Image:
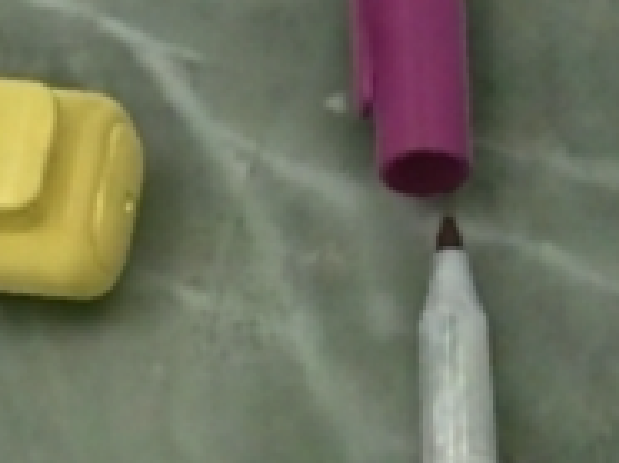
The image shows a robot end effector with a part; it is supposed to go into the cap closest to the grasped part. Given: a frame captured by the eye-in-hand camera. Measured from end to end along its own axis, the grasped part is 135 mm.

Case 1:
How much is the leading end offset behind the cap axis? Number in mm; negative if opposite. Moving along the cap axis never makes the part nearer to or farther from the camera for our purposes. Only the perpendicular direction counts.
+4.5
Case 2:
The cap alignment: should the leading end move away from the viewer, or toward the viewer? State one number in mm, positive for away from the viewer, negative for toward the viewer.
-4.5
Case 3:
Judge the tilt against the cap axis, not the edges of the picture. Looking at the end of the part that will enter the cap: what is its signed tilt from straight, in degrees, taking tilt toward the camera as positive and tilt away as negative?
-4°
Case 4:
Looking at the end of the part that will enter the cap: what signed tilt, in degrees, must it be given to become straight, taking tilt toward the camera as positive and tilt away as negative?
4°
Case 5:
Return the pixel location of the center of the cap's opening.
(425, 174)
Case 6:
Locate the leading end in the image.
(448, 216)
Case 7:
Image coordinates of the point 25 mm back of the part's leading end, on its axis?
(457, 411)
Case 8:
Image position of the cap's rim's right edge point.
(465, 171)
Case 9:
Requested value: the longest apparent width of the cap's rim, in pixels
80 px
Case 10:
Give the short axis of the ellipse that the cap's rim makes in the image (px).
43 px
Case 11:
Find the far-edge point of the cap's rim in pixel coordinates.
(427, 195)
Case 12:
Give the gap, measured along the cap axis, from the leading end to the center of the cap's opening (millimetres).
3.0 mm
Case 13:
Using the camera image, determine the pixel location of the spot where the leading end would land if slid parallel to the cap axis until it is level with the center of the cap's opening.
(446, 193)
